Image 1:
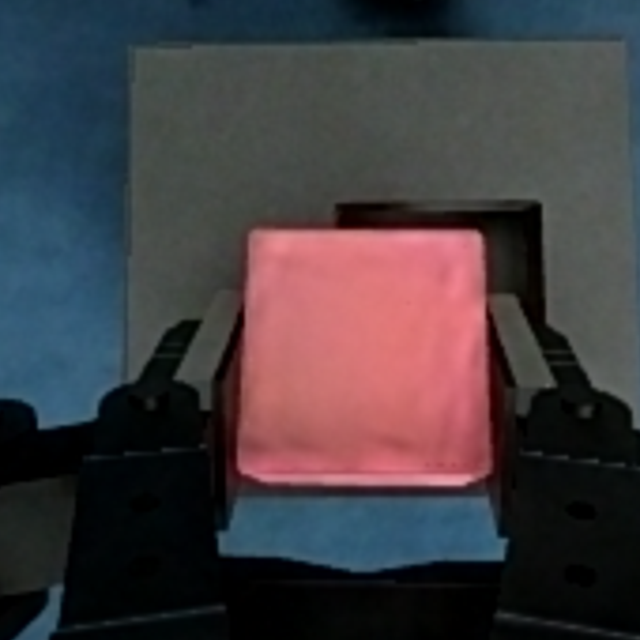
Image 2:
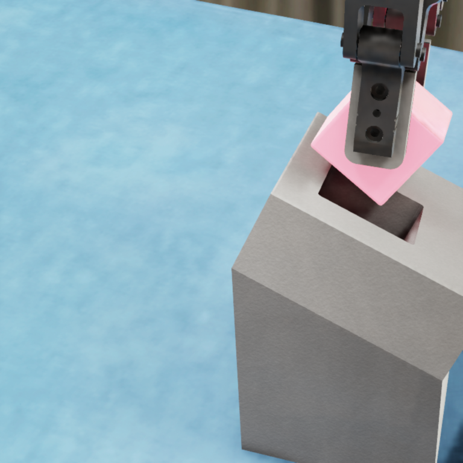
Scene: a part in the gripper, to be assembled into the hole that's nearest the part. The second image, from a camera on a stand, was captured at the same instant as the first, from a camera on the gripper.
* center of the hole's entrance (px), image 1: (439, 305)
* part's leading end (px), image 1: (364, 381)
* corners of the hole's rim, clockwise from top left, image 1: (333, 202), (541, 199), (549, 413), (334, 414)
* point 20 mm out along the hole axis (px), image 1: (447, 306)
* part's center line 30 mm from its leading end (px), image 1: (364, 352)
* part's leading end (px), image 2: (352, 161)
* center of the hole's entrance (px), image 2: (372, 200)
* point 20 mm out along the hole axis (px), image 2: (397, 157)
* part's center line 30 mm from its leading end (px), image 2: (403, 106)
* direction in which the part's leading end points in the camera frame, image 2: [-0.60, 0.66, 0.46]
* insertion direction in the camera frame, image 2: [-0.41, 0.79, 0.45]
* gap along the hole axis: 4.8 mm
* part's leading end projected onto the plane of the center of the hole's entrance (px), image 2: (347, 171)
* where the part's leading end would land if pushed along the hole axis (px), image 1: (364, 378)
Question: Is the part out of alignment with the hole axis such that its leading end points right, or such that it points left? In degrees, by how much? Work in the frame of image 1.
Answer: left, 1°
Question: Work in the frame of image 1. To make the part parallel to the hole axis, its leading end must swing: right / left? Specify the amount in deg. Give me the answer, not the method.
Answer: right, 1°
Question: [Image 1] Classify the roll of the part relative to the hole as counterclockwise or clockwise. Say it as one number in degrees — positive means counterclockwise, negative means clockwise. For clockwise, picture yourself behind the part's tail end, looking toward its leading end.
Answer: -1
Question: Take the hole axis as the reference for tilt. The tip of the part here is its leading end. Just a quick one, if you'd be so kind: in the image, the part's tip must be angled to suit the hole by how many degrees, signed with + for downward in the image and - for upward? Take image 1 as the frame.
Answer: -13°
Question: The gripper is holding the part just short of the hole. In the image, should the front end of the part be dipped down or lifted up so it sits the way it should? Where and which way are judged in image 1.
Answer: up
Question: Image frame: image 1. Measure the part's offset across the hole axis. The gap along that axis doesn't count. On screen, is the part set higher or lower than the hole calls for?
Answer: lower
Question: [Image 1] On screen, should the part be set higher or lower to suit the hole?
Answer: higher
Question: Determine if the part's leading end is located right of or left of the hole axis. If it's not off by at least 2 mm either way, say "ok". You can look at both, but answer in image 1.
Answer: left
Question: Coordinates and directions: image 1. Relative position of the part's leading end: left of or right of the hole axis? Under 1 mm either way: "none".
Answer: left
